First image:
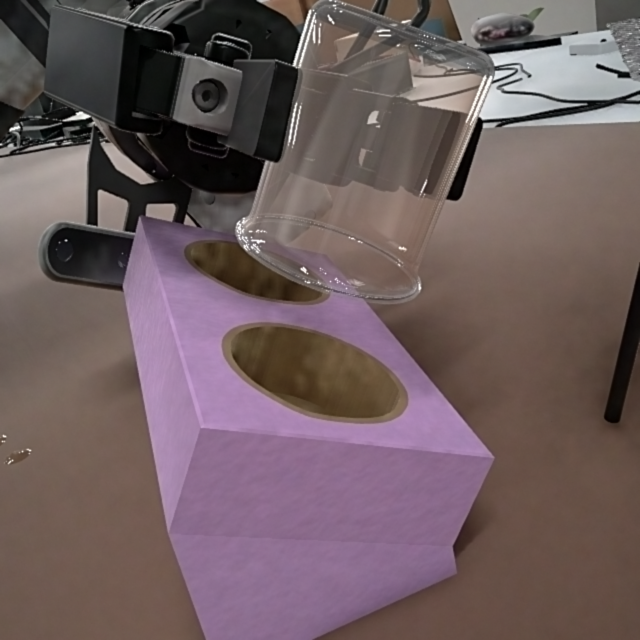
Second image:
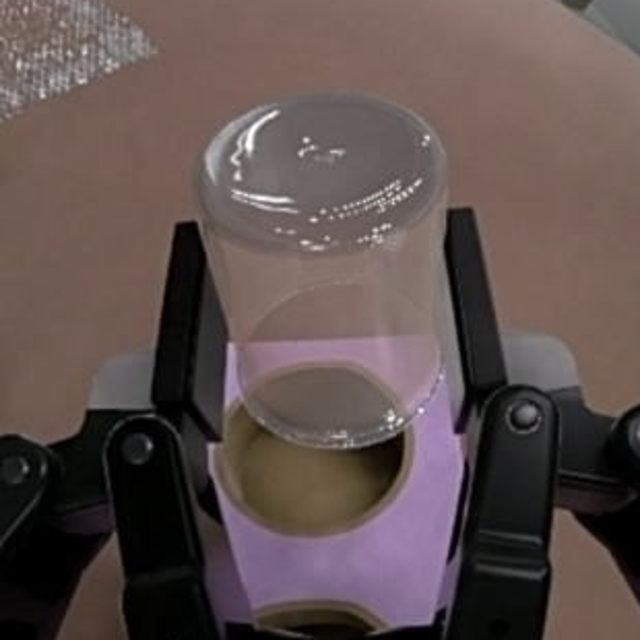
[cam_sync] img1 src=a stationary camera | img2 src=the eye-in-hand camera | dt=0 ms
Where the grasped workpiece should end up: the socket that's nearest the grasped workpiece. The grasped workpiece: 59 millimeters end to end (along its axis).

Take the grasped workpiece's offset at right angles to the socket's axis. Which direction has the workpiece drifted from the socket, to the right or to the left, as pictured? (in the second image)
It has drifted to the right.
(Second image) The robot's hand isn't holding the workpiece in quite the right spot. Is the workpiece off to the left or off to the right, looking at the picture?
It's off to the right.
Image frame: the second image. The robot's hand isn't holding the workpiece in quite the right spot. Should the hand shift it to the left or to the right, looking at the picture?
It should shift it to the left.
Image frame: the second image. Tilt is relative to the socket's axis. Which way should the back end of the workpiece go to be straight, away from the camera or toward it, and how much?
Toward the camera, 2 degrees.
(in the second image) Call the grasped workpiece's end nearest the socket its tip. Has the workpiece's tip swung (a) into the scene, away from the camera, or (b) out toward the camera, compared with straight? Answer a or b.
b
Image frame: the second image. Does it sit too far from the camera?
Yes.
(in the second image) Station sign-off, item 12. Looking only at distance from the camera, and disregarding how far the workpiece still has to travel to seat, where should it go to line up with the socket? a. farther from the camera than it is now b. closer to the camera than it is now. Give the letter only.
b
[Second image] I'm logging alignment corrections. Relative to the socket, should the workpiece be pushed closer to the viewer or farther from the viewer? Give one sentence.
It should be pushed closer to the viewer.
